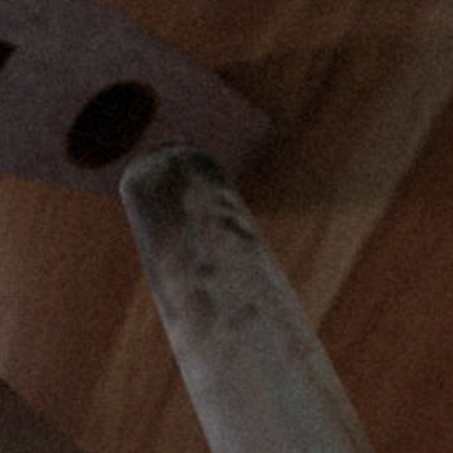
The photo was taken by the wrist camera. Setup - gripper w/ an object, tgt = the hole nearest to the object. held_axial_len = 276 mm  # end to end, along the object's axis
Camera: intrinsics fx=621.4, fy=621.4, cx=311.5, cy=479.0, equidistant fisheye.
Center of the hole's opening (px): [112, 126]

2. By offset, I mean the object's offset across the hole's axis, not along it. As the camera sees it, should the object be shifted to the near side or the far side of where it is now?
the far side
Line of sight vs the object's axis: 50.1°
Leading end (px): [165, 167]

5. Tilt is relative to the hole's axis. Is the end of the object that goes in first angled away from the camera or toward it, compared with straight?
away

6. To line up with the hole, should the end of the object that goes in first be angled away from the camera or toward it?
toward
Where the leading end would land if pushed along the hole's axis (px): [100, 103]

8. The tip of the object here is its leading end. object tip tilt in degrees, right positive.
15.5

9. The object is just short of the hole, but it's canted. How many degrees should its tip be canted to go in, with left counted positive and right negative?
+15.5°
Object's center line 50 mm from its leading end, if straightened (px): [308, 314]
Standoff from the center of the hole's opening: 29.6 mm
